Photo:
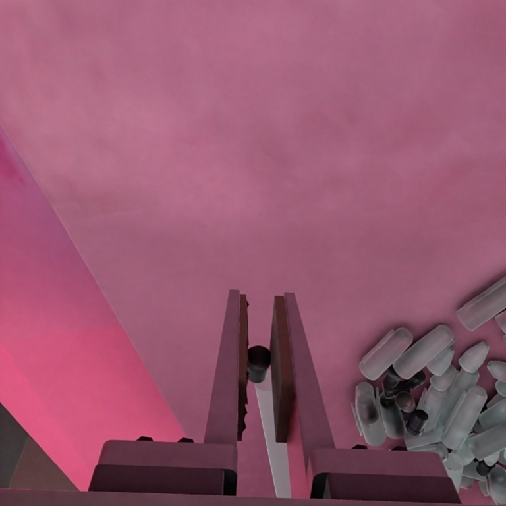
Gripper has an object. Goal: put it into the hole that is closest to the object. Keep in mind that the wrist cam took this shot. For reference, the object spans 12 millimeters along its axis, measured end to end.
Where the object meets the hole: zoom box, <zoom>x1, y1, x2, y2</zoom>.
<zoom>220, 330, 320, 430</zoom>
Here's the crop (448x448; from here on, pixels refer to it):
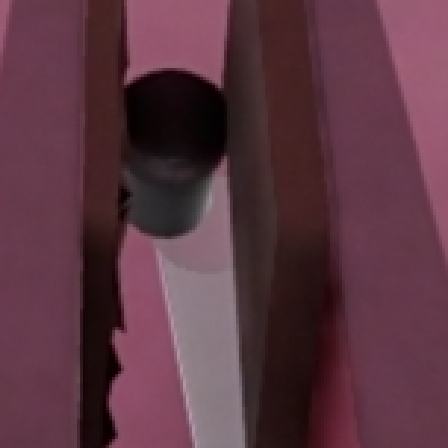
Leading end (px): (164, 196)
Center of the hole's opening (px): (215, 224)
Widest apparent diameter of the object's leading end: 94 px
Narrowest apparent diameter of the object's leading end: 83 px
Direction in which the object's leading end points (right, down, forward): [-0.04, 0.68, 0.74]
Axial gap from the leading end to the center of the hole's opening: 3.0 mm
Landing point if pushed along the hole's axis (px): (169, 223)
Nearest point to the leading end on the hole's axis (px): (210, 196)
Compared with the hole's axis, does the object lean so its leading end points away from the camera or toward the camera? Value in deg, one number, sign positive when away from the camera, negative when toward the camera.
13
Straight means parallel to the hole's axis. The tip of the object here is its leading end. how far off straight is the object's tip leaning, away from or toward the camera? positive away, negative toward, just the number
+13°
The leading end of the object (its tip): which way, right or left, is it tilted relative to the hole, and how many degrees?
Left, 8°
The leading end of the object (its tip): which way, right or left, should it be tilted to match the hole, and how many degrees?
Right, 8°
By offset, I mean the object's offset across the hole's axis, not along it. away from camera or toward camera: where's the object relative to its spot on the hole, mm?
away from camera, 0.9 mm
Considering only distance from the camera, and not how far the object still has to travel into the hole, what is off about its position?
It is too far from the camera
